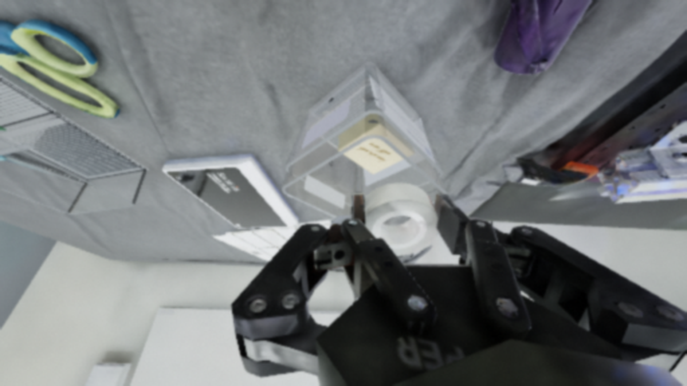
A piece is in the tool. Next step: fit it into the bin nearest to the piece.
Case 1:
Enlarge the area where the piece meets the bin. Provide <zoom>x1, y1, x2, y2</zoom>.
<zoom>210, 0, 560, 350</zoom>
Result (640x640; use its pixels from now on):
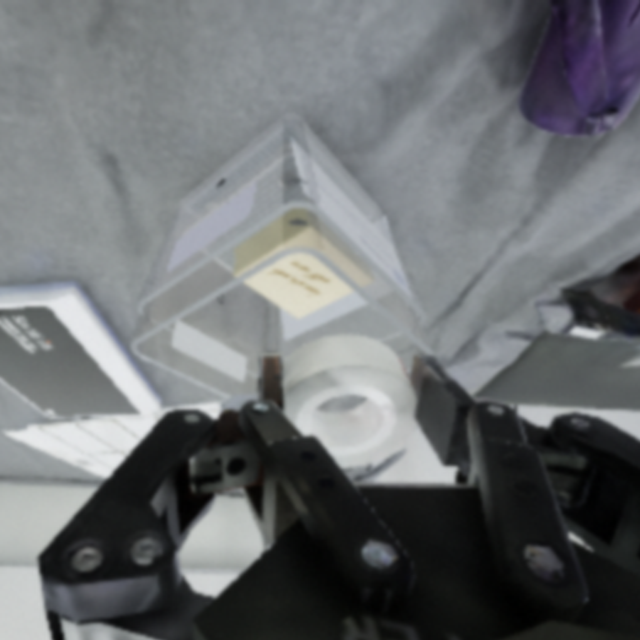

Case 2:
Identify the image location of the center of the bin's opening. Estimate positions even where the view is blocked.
(282, 354)

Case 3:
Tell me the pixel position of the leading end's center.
(338, 388)

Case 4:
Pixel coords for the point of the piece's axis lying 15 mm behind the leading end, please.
(344, 414)

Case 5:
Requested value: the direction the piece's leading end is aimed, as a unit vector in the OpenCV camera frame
[0.01, -0.60, 0.80]

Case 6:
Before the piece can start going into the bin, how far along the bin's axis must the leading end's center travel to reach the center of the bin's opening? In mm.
18.9 mm

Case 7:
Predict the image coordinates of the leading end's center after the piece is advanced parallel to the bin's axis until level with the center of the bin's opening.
(334, 348)

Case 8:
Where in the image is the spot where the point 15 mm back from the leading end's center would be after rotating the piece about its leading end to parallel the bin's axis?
(341, 422)

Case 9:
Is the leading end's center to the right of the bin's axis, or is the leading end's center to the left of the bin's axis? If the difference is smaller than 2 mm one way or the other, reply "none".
Right

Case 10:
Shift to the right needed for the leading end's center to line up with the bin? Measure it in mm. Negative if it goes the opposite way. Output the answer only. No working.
-22.6

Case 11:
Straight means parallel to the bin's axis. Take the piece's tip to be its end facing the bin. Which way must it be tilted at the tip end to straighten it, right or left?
right

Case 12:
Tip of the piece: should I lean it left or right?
Right.

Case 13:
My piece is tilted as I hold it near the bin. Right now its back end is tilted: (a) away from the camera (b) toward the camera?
b

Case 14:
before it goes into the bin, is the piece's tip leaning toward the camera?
no
